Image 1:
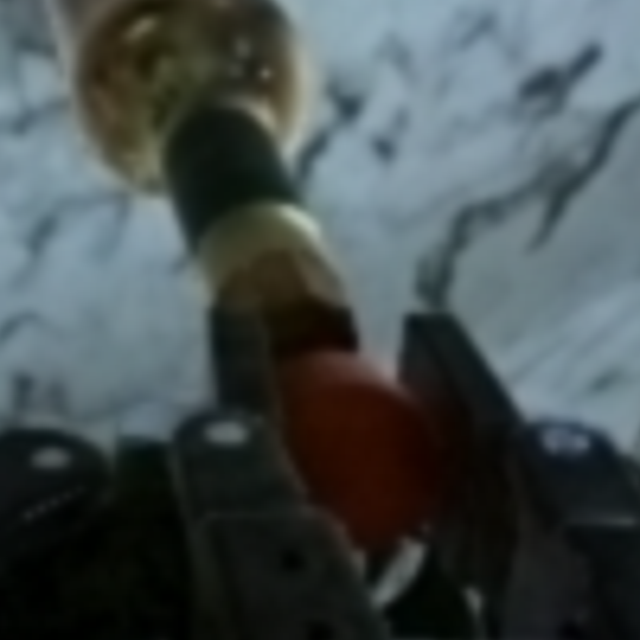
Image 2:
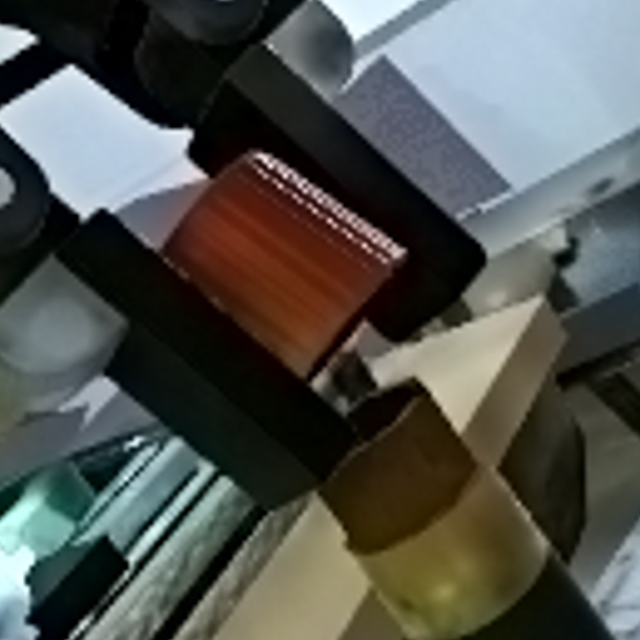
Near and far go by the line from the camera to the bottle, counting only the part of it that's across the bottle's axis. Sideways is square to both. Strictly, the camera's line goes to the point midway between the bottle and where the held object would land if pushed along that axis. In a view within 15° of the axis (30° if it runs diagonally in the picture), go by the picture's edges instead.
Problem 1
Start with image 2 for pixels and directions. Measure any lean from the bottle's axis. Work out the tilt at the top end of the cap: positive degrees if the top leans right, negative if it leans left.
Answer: -16.7°

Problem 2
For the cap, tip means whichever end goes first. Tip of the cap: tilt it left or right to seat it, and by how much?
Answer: Left by 16.7°

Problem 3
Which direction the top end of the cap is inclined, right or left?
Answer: It is inclined to the left.

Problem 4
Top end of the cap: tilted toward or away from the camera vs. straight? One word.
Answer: away

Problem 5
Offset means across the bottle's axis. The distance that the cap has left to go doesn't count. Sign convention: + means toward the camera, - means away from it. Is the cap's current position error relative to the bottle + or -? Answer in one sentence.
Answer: The error is +.

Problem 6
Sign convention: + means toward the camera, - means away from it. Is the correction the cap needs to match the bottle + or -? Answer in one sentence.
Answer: The correction is -.

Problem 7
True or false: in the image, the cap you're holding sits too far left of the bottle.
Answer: False
